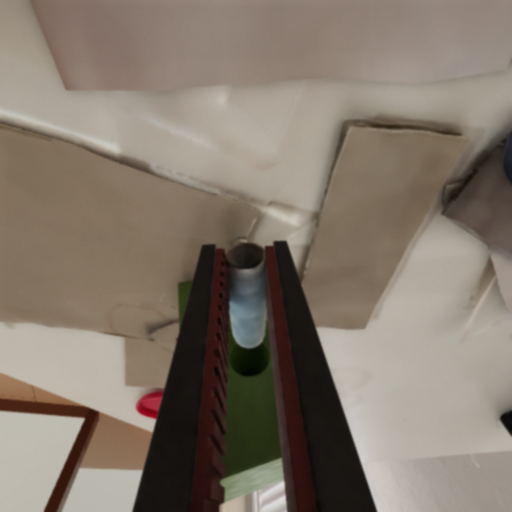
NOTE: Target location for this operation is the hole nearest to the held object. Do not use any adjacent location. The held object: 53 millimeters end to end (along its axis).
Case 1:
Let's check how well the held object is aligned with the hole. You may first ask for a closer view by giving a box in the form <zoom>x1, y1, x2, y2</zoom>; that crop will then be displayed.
<zoom>170, 230, 370, 430</zoom>
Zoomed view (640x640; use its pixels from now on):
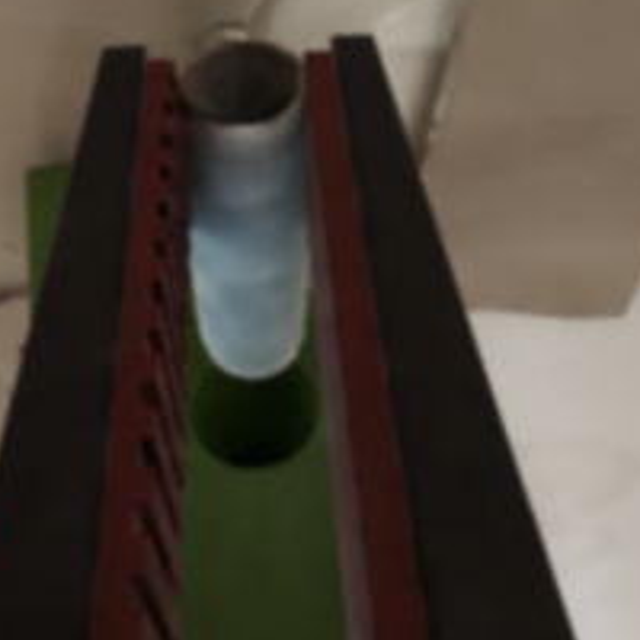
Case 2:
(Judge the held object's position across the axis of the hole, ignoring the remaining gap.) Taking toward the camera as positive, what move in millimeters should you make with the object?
-1.7 mm
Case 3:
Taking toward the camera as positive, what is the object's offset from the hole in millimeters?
1.7 mm
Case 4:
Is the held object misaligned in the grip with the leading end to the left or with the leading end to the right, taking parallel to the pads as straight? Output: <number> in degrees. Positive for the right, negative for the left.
-1
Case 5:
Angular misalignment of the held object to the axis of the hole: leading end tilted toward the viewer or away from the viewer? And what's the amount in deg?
6 deg away
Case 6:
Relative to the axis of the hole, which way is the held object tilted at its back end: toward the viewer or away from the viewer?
toward
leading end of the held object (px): x=253, y=337
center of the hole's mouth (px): x=255, y=407
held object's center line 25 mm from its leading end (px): x=249, y=239
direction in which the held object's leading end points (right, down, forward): [0.00, 0.73, 0.68]
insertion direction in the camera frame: [0.01, 0.80, 0.59]
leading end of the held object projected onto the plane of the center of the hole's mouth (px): x=257, y=416
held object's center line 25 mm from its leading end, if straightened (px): x=248, y=223
